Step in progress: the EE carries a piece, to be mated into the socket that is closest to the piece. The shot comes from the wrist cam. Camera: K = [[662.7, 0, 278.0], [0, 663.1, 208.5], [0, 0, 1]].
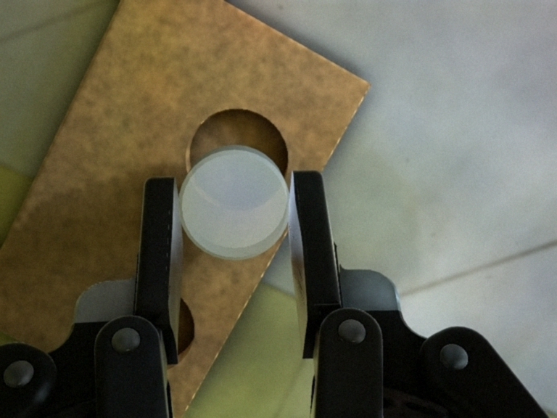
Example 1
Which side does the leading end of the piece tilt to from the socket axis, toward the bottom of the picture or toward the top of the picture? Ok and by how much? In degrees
0 degrees
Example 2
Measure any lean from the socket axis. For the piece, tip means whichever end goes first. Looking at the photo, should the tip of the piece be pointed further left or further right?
It should be pointed further right.
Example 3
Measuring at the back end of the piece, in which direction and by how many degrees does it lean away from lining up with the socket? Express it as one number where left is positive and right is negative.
-4°
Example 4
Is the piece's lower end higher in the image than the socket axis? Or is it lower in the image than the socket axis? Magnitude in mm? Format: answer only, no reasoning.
lower, 8 mm
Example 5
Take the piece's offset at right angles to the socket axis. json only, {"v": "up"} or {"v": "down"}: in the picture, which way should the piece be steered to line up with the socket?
{"v": "up"}
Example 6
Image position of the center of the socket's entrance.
(237,160)
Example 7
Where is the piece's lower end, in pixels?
(234,197)
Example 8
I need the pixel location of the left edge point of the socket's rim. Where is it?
(185,160)
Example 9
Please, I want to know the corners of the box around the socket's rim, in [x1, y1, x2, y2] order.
[186, 109, 287, 210]
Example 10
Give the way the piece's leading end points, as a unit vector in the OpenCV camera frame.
[-0.06, -0.19, 0.98]
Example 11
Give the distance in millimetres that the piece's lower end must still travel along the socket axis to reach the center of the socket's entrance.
Can't tell exactly when looking along the axis: roughly 0 to 19 mm. A side view would help.
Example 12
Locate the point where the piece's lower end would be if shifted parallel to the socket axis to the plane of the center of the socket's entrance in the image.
(237,190)
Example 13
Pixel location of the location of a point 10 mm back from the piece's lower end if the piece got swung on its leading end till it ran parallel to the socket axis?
(232,204)
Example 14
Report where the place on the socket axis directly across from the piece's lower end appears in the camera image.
(234,165)
